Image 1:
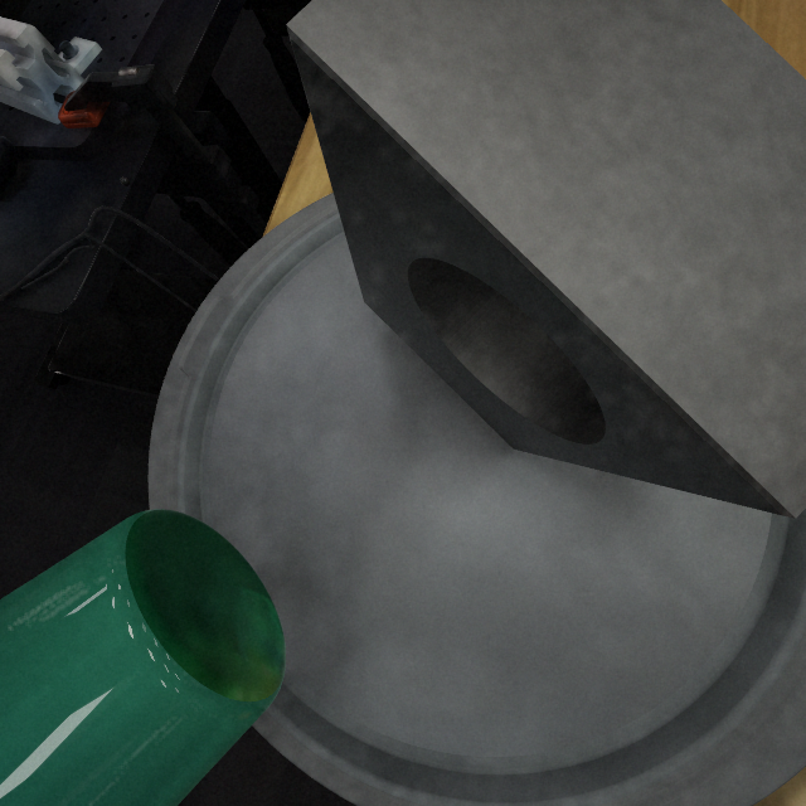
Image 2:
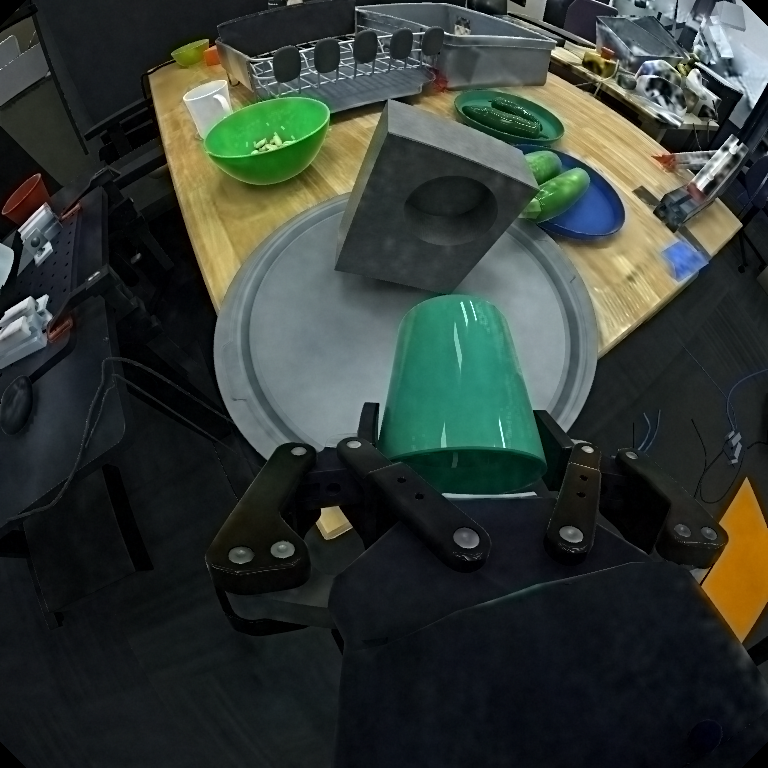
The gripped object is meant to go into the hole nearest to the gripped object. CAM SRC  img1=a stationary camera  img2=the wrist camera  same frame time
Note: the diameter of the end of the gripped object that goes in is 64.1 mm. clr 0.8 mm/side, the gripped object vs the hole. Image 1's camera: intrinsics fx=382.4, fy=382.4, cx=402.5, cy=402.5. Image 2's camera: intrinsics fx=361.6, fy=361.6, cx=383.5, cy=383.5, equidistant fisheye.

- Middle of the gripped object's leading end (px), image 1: [221, 590]
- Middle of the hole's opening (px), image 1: [494, 357]
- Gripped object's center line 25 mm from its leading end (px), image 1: [137, 659]
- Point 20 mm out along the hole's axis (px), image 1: [442, 410]
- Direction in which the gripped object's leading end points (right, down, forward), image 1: [0.77, -0.62, 0.14]
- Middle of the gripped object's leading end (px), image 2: [454, 328]
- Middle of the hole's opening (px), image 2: [450, 213]
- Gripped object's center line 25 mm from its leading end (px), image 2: [456, 367]
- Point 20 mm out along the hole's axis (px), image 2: [454, 233]
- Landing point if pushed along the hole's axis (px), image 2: [439, 211]
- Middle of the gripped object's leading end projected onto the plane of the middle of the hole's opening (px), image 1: [472, 337]

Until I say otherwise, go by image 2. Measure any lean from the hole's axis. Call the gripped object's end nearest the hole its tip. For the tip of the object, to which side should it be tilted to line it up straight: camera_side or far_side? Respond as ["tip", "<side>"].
["tip", "camera_side"]

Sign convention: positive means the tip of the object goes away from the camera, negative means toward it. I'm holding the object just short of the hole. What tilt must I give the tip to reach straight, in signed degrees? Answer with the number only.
-8

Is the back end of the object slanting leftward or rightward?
It slants leftward.

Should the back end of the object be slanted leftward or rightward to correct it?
It should be slanted rightward.

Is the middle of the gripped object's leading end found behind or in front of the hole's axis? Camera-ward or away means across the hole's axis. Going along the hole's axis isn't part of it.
In front

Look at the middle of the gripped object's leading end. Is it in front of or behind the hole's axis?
In front

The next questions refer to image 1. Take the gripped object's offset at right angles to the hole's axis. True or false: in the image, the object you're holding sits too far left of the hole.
True
